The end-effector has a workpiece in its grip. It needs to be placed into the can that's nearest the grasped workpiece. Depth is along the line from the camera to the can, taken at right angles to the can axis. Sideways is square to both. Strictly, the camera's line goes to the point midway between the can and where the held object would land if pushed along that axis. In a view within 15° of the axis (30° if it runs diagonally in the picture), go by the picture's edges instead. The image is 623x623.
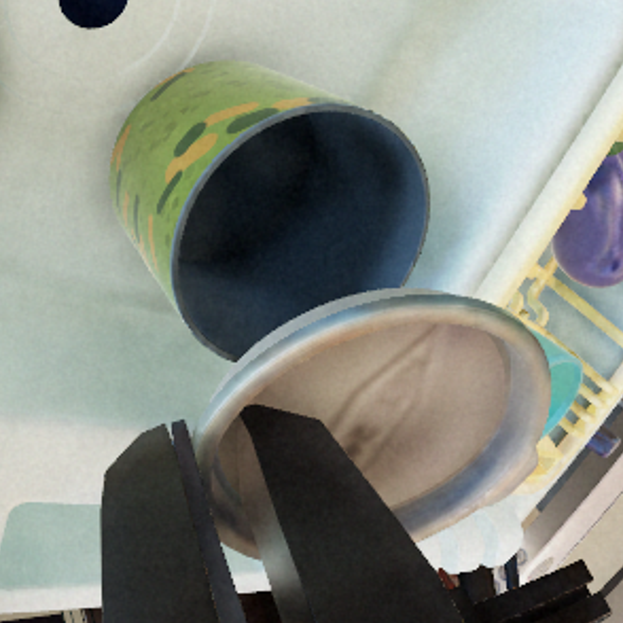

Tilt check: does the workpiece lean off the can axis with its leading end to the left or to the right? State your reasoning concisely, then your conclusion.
Leading end at [367, 424]
10 mm back along its center line: [386, 467]
If it were straight, that would be at [399, 462]
The difference has a component of 12.7 px to the left
At about 5.95 px/mm, that's 12.7 / 5.95 = 2.1 mm
Its back end leans asin(2.1 / 10) = 12° that way, so its leading end points to the right
So: Right
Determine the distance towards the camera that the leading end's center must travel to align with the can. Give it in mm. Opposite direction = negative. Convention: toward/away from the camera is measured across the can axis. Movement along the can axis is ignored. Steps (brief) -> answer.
Leading end at [367, 424], can at [313, 246]
Gap along the axis ≈ 39.6 mm
Pushed straight in, it lands at [269, 311]
Its miss has a component of 15.4 px further from the camera
Scale that way ≈ 3.5 px/mm
Offset = 15.4 / 3.5 = 4.4 mm
So: 4.4
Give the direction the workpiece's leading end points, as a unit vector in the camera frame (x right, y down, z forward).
[-0.27, -0.72, 0.63]
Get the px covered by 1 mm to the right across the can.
4.7
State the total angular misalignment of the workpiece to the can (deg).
14 degrees
